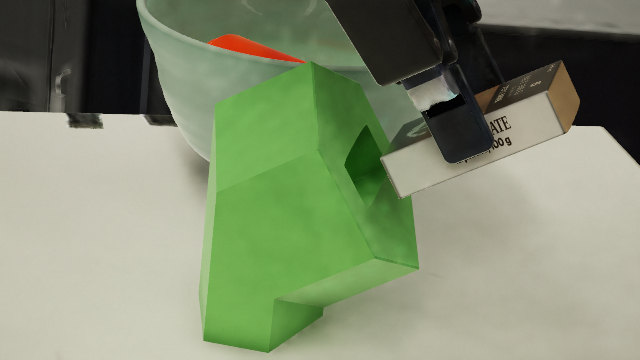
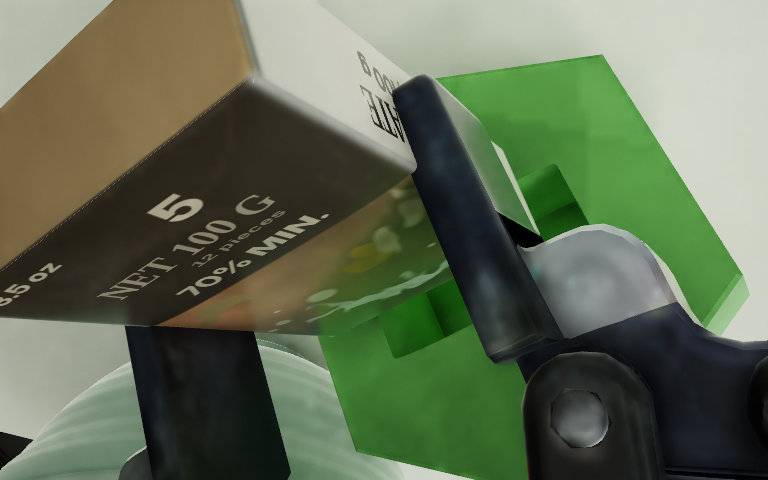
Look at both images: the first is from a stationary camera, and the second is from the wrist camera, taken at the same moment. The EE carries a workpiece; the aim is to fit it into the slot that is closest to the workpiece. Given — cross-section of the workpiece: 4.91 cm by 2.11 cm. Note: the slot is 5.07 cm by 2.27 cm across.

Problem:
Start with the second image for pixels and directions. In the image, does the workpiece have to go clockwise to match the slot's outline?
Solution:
No.
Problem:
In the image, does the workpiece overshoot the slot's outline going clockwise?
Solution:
Yes.
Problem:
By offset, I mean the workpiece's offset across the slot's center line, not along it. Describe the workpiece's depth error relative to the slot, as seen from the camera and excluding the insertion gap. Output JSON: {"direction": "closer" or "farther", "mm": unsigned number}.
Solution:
{"direction": "farther", "mm": 7.6}
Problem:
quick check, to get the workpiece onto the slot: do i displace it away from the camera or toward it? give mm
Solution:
toward the camera, 7.6 mm
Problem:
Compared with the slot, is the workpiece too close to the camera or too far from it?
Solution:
Too far
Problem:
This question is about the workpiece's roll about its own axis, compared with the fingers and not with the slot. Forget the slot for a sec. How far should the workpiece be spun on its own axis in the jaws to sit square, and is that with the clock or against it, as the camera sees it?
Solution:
2 degrees against the clock
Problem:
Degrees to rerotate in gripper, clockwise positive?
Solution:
-2°
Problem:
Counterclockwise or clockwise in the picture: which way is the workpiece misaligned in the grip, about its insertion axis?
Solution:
clockwise
